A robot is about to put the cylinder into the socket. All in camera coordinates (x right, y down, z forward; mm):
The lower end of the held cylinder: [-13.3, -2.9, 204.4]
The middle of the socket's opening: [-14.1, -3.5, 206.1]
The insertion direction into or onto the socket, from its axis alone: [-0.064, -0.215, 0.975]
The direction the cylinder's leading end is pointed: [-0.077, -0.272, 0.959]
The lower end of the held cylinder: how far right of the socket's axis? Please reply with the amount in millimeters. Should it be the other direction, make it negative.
+0.7

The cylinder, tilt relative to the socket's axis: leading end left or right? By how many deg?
left, 0.8°

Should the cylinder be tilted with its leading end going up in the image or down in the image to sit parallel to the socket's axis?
down

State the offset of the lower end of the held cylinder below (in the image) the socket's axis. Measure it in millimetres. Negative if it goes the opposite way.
+0.1
